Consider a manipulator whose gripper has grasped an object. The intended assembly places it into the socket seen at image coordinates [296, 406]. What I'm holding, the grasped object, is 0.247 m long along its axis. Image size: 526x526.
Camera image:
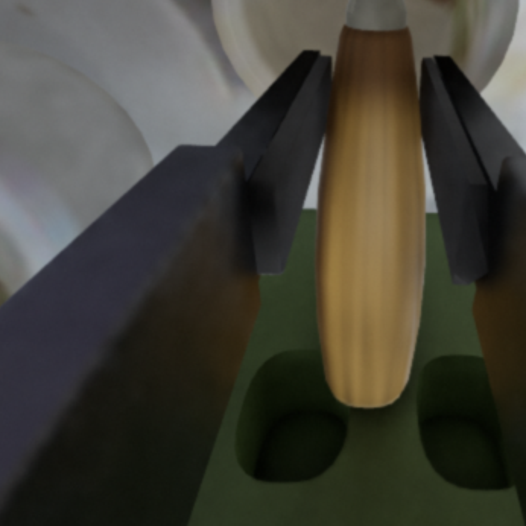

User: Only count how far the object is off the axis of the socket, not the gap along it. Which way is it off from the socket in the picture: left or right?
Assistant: Right
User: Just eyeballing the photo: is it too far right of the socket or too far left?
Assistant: It's too far right.
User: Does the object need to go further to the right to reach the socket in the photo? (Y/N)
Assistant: N
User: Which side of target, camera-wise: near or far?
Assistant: Far.
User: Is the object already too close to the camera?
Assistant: No
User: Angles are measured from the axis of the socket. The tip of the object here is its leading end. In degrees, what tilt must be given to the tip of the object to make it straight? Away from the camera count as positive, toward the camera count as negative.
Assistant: +4°
